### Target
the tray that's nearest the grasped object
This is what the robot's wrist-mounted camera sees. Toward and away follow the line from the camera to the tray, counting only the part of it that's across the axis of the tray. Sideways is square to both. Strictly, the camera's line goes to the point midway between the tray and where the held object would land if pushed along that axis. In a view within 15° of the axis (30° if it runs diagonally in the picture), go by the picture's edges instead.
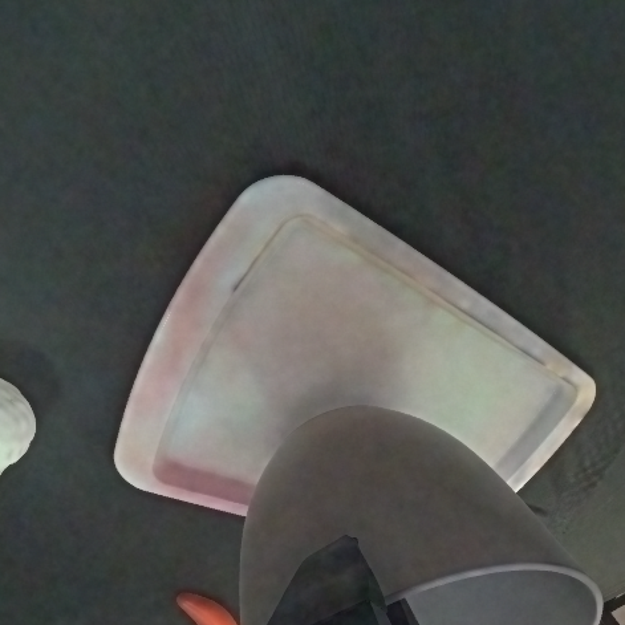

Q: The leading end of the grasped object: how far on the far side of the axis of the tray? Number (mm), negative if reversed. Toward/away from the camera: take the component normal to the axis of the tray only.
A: 6
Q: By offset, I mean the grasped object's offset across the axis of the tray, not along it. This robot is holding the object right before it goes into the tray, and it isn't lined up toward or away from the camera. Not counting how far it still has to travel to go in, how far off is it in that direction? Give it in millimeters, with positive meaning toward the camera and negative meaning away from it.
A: -6 mm
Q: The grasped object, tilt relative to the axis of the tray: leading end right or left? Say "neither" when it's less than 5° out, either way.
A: neither
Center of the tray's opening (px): (386, 431)
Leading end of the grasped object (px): (345, 468)
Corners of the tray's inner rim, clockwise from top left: (282, 192), (589, 395), (438, 550), (134, 476)
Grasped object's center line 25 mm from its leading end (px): (360, 504)
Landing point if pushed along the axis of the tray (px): (343, 461)
